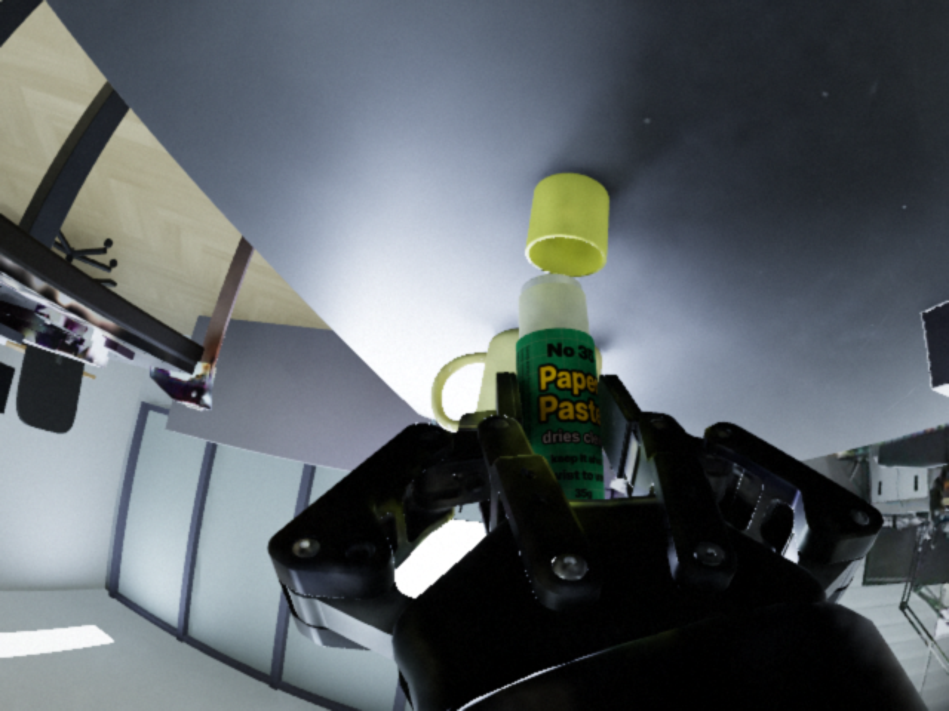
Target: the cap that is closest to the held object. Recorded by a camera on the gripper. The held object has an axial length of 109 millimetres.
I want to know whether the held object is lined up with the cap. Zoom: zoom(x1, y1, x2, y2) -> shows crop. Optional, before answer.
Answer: zoom(370, 180, 760, 570)
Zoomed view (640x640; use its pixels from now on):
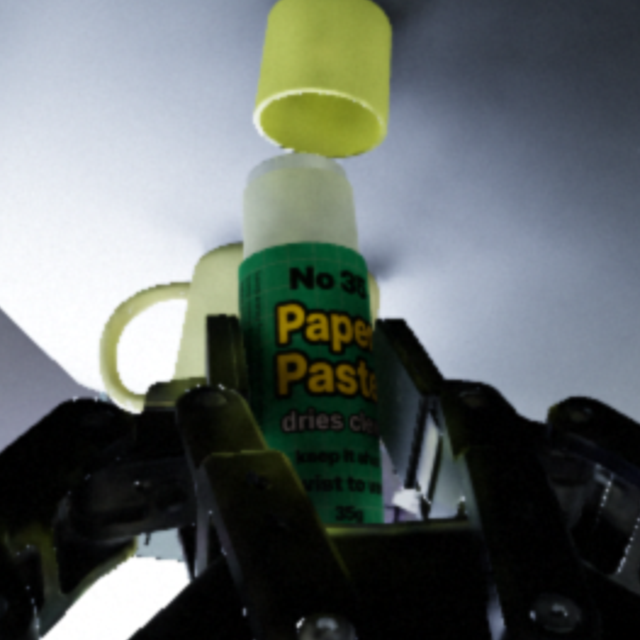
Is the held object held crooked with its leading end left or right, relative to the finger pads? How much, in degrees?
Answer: 0°
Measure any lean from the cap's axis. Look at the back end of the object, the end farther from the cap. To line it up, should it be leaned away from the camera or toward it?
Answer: Away
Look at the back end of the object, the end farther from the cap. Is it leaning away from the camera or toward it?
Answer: Toward it
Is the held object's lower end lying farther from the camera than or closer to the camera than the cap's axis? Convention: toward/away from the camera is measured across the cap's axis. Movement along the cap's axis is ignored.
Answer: Farther
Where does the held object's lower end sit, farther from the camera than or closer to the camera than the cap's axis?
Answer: Farther
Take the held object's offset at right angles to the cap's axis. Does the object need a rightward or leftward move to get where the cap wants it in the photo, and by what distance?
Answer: Rightward, 4.2 mm
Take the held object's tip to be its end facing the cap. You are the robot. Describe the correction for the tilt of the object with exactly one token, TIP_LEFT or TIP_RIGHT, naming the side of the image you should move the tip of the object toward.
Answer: TIP_RIGHT
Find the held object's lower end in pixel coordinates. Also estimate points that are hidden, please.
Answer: (296, 179)
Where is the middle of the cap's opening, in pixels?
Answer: (320, 126)
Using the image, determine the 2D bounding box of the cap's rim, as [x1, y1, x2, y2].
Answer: [259, 92, 381, 155]
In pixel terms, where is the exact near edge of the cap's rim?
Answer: (324, 93)
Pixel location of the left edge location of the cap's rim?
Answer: (259, 119)
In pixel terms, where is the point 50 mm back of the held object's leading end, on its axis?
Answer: (307, 377)
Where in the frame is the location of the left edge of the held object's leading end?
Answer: (245, 180)
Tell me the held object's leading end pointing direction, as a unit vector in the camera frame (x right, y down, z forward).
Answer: [0.02, -0.92, 0.40]
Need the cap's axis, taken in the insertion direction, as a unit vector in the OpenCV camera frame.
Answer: [0.17, -0.94, 0.29]
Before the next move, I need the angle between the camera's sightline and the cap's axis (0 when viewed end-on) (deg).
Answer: 59°
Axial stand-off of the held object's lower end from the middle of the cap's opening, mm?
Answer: 4.7 mm
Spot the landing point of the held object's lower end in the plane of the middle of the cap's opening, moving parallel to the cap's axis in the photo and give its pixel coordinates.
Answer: (298, 162)
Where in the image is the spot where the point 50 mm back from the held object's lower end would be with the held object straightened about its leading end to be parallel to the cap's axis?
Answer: (270, 380)
